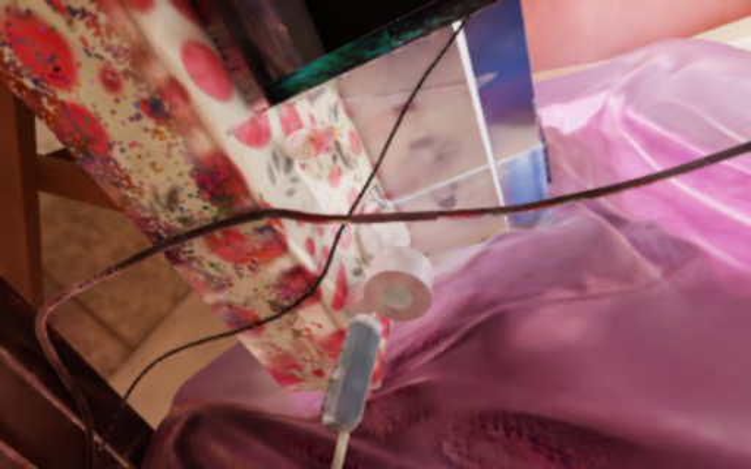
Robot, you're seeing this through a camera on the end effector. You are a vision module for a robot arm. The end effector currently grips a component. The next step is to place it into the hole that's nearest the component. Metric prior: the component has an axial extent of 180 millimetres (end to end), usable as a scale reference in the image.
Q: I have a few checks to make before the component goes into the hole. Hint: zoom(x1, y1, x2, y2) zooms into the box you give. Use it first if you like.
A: zoom(220, 189, 500, 469)
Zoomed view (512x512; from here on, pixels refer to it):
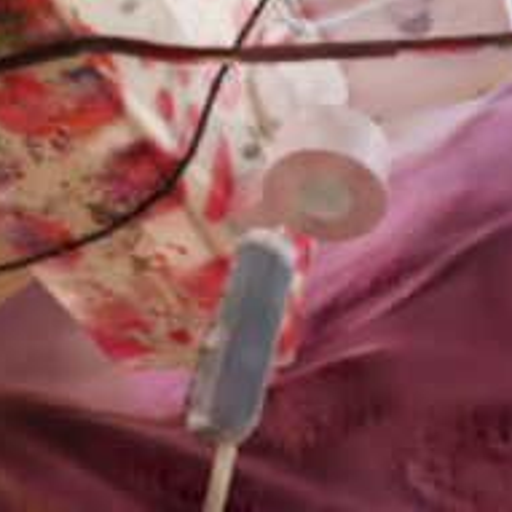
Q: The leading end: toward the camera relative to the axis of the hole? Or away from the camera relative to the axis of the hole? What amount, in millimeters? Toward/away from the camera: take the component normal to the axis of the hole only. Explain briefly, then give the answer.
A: Leading end at (270, 240), hole at (322, 198)
Gap along the axis ≈ 33.6 mm
Pushed straight in, it lands at (287, 177)
Its miss has a component of 11.4 px toward the camera
Scale that way ≈ 1.81 px/mm
Offset = 11.4 / 1.81 = 6.3 mm
Final answer: 6.3 mm toward
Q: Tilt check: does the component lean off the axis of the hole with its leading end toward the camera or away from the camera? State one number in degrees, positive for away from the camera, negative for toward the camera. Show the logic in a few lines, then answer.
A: If it were straight, the component would be seen about 49° from end-on
It's seen about 59° from end-on
Its tail end leans 59 - 49 = 10° away from the camera, so its leading end points toward the camera
Final answer: -10
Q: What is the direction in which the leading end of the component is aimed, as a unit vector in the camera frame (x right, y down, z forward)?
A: [0.21, -0.66, 0.72]
